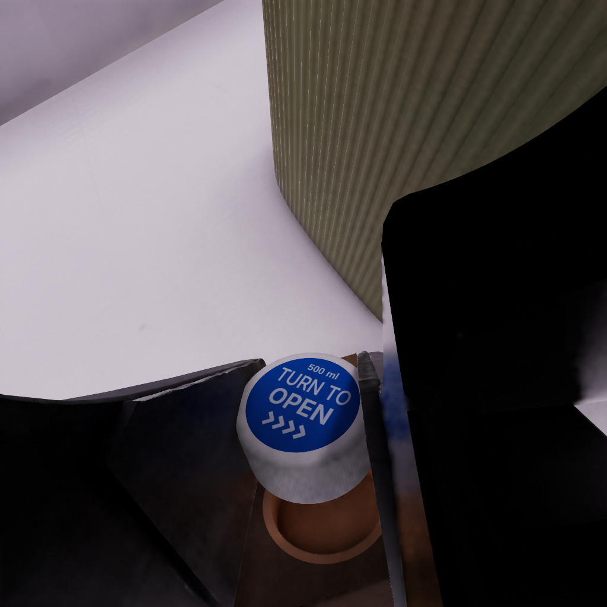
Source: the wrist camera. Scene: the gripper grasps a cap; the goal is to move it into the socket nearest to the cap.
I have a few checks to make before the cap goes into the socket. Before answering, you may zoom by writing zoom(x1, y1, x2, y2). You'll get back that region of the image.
zoom(190, 237, 560, 607)
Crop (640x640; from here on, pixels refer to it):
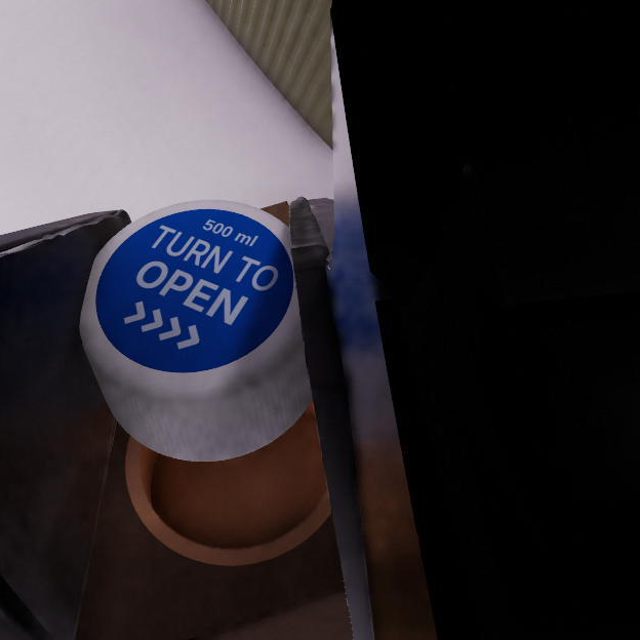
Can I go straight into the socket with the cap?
Not yet. Tilt the cap's back end 6° away from the camera, pivoting on its leading end. Move the cap 5 mm away from the camera. Then slide it straight in.
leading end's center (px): [211, 350]
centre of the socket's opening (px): [235, 446]
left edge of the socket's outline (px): [139, 473]
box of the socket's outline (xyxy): [139, 364, 334, 548]
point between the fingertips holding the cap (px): [205, 195]
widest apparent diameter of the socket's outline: 199 px
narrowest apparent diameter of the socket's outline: 181 px
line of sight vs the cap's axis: 34°
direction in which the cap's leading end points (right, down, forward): [0.16, 0.77, 0.62]
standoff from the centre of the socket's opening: 30 mm
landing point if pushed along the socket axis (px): [242, 474]
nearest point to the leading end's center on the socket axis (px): [204, 323]
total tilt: 6°
